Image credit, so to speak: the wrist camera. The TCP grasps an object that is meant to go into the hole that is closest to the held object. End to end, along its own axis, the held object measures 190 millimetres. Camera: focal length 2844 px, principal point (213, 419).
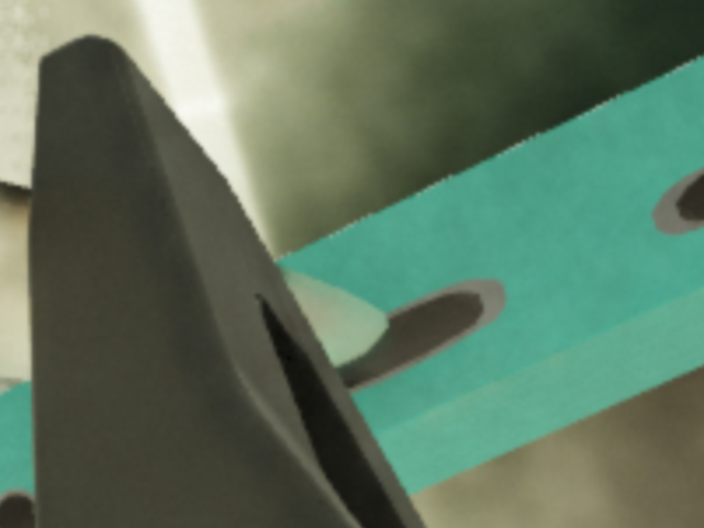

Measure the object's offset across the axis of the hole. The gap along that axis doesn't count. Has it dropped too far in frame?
Yes
